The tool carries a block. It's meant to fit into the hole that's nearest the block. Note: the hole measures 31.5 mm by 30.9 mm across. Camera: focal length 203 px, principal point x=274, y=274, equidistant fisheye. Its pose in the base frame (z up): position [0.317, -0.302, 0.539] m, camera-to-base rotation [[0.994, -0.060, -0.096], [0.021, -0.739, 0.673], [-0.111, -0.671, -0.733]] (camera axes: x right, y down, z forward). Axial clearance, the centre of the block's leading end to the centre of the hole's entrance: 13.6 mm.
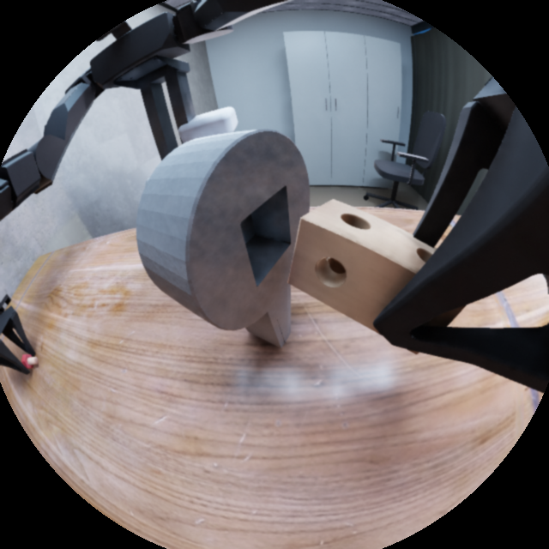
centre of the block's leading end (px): x=310, y=238
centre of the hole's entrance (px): x=271, y=235
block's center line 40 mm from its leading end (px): x=399, y=283
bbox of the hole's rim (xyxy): [239, 184, 291, 287]
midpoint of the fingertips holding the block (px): x=394, y=301
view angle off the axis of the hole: 62°
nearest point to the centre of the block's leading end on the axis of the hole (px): x=302, y=243
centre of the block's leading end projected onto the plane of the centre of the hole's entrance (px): x=282, y=231
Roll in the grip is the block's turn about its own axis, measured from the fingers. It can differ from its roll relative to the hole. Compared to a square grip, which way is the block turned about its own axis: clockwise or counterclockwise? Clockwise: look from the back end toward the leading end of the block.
clockwise
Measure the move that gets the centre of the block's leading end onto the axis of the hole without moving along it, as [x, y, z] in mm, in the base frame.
[-4.1, -7.3, 3.6]
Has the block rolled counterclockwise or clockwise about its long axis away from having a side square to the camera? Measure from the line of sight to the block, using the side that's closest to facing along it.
counterclockwise
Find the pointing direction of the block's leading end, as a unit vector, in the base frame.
[-0.81, 0.57, 0.11]
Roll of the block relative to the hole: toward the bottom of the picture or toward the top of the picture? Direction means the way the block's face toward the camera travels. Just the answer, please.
up
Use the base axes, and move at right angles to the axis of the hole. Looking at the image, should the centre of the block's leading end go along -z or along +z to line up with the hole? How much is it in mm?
+z, 3.6 mm
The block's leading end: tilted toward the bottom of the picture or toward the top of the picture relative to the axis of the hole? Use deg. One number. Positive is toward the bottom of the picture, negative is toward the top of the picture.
-9
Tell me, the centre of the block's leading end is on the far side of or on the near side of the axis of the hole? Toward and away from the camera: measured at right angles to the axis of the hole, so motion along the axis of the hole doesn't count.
far side
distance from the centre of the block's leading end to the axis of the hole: 9.1 mm
